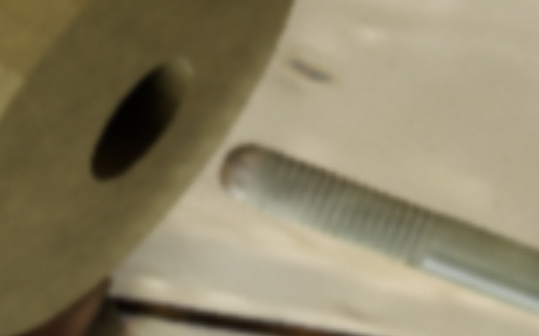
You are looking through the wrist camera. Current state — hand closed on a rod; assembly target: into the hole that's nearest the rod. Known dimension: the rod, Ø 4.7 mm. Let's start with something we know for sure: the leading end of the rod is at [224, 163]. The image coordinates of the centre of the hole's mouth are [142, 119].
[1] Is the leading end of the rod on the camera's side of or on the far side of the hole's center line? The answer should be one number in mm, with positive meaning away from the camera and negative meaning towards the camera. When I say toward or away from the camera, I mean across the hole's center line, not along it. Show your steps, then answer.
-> Leading end at [224, 163], hole at [142, 119]
Gap along the axis ≈ 5.5 mm
Pushed straight in, it lands at [162, 123]
Its miss has a component of 18.9 px away from the camera
Scale that way ≈ 4.92 px/mm
Offset = 18.9 / 4.92 = 3.8 mm
So: 3.8

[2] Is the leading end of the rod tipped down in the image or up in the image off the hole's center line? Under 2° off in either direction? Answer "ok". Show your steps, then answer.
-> Leading end at [224, 163]
10 mm back along its center line: [353, 212]
If it were straight, that would be at [337, 238]
The difference has a component of 30.1 px up in the image
At about 13.96 px/mm, that's 30.1 / 13.96 = 2.2 mm
Its back end leans asin(2.2 / 10) = 13° that way, so its leading end points down in the image
So: Down

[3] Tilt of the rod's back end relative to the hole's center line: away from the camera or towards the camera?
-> Away

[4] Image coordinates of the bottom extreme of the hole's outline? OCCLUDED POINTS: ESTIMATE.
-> [96, 180]

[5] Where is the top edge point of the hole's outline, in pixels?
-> [186, 59]

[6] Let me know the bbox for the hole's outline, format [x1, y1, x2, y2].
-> [90, 58, 190, 180]

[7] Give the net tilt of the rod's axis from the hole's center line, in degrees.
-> 15
